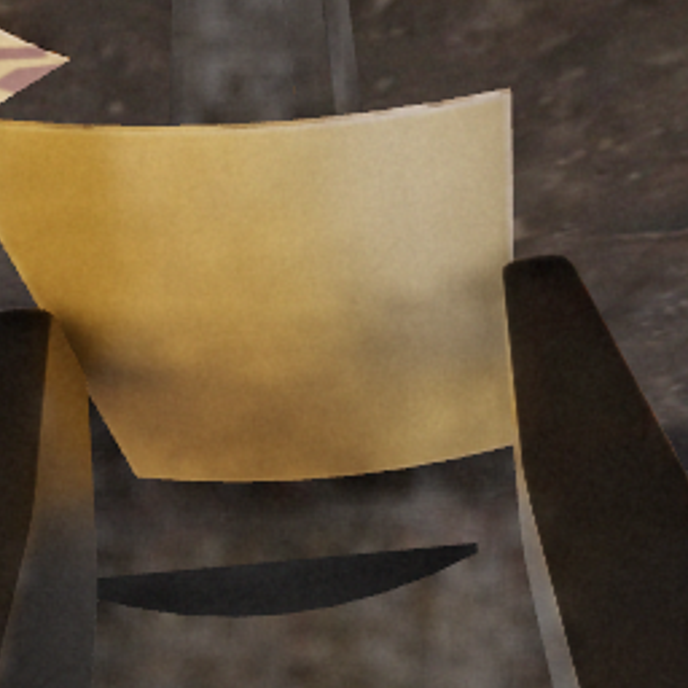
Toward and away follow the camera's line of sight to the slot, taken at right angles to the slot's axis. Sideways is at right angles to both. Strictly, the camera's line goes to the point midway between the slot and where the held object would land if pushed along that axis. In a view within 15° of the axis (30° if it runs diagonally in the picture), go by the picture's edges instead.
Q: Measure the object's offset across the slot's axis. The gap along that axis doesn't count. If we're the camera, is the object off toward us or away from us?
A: away from us
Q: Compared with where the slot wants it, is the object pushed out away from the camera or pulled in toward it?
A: Pushed out
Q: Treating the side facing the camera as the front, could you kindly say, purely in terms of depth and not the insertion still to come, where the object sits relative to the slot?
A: Behind it
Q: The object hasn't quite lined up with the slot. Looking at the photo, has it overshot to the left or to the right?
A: It has overshot to the right.
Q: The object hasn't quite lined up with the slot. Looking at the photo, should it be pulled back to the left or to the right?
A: It should be pulled back to the left.
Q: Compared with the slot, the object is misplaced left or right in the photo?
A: Right
